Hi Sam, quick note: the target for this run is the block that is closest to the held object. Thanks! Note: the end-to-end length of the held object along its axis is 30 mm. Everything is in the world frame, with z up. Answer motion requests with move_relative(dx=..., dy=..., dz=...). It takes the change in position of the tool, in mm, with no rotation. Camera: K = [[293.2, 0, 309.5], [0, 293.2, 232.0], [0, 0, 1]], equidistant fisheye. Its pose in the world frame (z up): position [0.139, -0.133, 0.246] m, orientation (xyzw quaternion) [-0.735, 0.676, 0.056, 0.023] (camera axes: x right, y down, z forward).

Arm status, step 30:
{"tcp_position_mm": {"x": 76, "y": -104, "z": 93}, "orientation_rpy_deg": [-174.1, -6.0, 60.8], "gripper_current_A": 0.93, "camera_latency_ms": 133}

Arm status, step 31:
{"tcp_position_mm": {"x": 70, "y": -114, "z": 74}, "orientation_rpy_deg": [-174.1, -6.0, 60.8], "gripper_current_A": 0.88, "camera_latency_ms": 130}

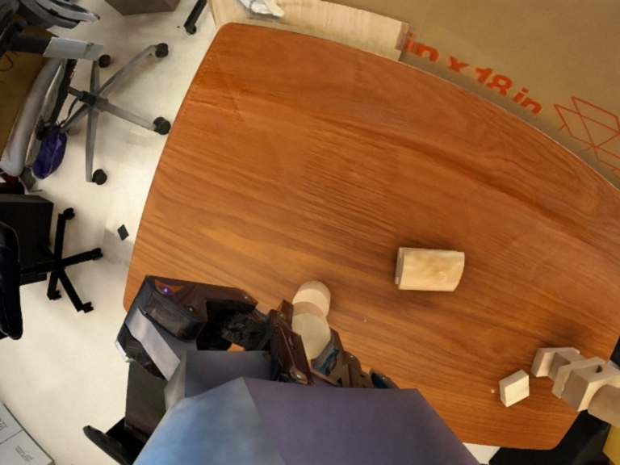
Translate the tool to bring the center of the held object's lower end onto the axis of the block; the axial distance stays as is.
move_relative(dx=0, dy=0, dz=0)

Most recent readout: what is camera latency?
130 ms

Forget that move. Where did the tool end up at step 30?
{"x": 76, "y": -104, "z": 93}
